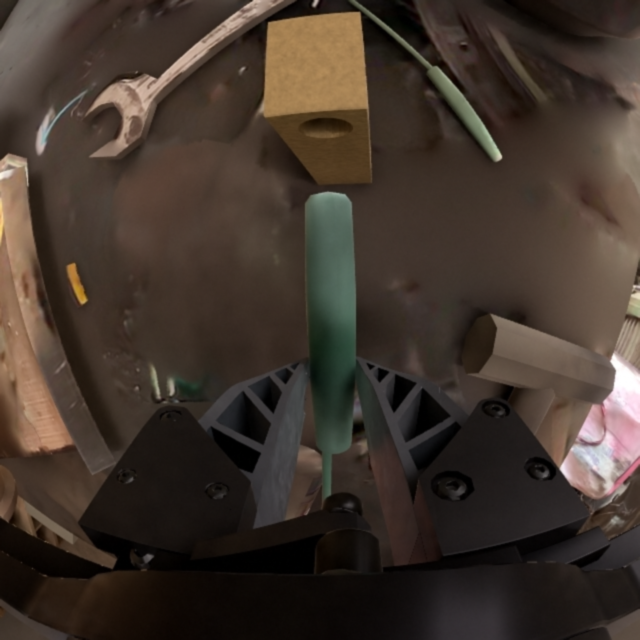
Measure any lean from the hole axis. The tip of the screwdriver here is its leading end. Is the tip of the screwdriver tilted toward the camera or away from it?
toward

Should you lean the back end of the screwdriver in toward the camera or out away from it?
toward
